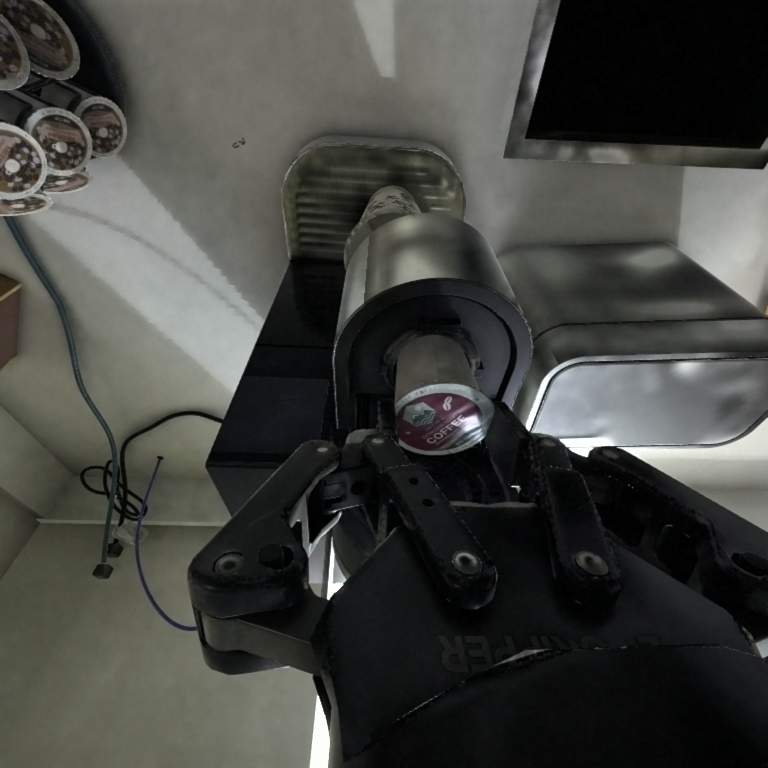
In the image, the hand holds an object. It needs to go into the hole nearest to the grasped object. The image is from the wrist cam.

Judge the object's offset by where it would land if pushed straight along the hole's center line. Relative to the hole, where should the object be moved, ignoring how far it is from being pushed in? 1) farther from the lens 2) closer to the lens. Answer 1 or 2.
1
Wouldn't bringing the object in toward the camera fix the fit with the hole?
No
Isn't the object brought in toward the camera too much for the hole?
Yes
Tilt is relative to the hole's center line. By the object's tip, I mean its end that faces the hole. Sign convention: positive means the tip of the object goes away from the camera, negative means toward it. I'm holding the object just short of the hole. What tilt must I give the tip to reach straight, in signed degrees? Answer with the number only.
-2
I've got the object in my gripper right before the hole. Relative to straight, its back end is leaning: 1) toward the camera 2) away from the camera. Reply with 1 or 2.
1
